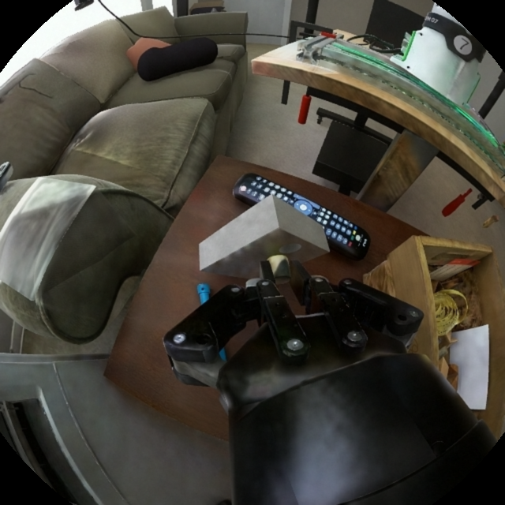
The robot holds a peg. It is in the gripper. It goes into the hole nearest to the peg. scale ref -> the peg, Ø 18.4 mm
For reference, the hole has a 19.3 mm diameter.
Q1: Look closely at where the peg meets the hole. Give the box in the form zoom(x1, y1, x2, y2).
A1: zoom(220, 210, 320, 310)
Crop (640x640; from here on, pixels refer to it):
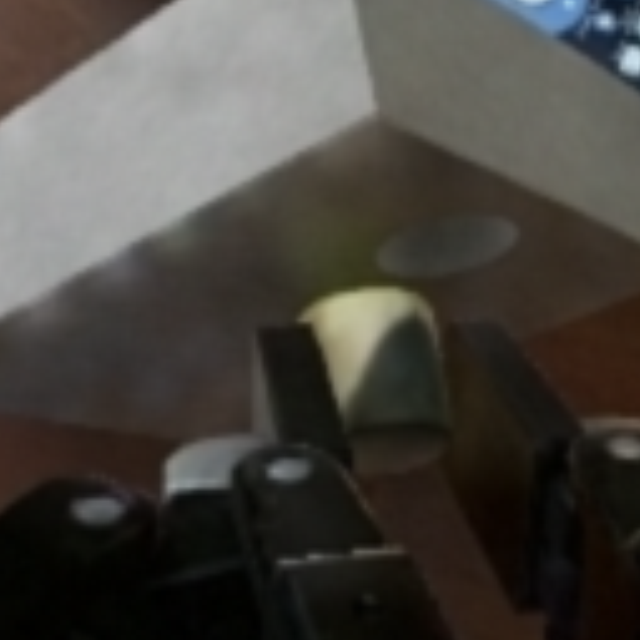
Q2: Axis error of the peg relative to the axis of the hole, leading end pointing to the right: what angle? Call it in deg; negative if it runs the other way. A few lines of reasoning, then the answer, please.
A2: Leading end at (362, 316)
10 mm back along its center line: (373, 384)
If it were straight, that would be at (375, 387)
The difference has a component of 1.1 px to the left
At about 7.66 px/mm, that's 1.1 / 7.66 = 0.1 mm
Its back end leans asin(0.1 / 10) = 1° that way, so its leading end points to the right
Final answer: 1
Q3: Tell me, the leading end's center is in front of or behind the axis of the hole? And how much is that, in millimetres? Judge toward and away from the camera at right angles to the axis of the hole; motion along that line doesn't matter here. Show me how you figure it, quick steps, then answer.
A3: Leading end at (362, 316), hole at (447, 247)
Gap along the axis ≈ 6.6 mm
Pushed straight in, it lands at (355, 271)
Its miss has a component of 6.0 px away from the viewer
Scale that way ≈ 2.78 px/mm
Offset = 6.0 / 2.78 = 2.2 mm
Final answer: behind, 2.2 mm
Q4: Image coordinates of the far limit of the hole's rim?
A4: (449, 273)
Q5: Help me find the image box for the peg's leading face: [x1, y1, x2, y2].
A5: [294, 282, 431, 347]
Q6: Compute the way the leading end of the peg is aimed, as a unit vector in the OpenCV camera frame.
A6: [-0.08, -0.87, 0.48]
